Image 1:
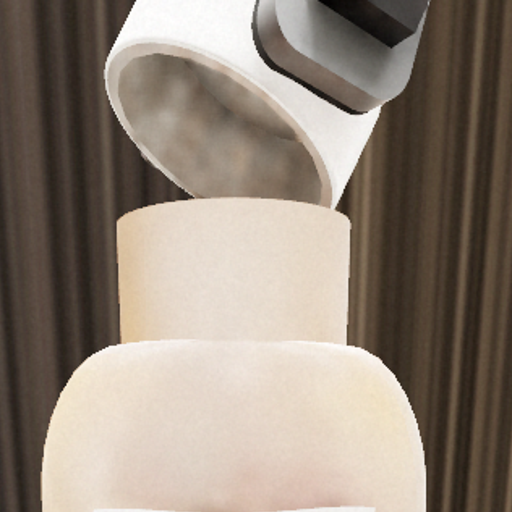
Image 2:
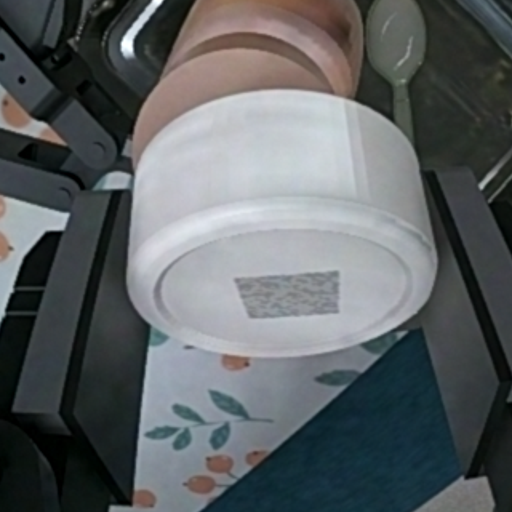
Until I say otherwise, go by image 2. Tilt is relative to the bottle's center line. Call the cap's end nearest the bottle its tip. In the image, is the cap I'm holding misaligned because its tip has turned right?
No
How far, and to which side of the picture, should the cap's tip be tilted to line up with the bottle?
3° to the right
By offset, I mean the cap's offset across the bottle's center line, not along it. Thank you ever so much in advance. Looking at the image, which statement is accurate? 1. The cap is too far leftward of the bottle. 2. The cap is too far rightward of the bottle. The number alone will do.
2
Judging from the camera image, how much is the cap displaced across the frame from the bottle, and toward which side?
6 mm toward the right
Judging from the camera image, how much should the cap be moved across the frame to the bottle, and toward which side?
6 mm toward the left
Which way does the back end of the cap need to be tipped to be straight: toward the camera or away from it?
The back end needs to be tipped toward the camera.
